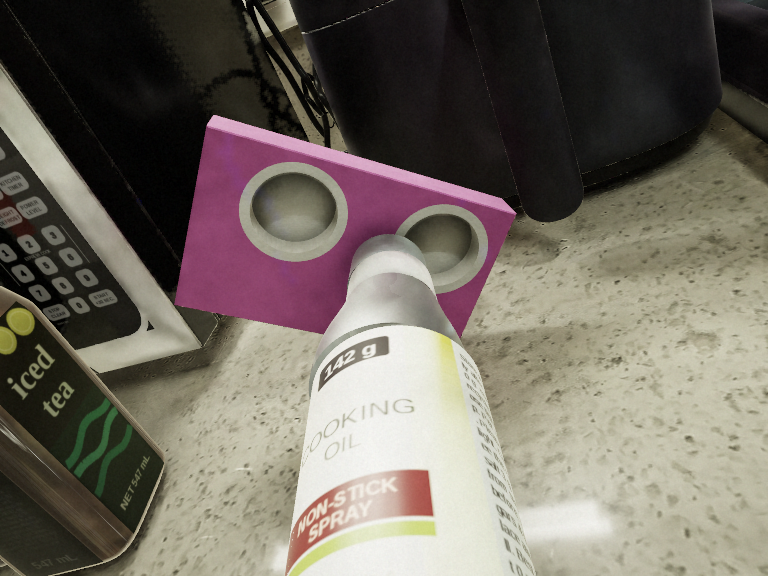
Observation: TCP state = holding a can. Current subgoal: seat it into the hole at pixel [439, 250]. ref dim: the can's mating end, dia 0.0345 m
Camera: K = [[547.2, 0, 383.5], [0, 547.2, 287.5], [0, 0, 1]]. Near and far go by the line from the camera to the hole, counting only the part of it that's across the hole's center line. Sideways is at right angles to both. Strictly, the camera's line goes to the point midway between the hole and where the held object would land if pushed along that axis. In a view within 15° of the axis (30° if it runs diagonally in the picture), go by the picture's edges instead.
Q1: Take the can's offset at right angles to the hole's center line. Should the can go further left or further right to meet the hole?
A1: right
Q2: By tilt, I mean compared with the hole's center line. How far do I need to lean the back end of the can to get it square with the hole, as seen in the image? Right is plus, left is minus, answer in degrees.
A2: 6.3°
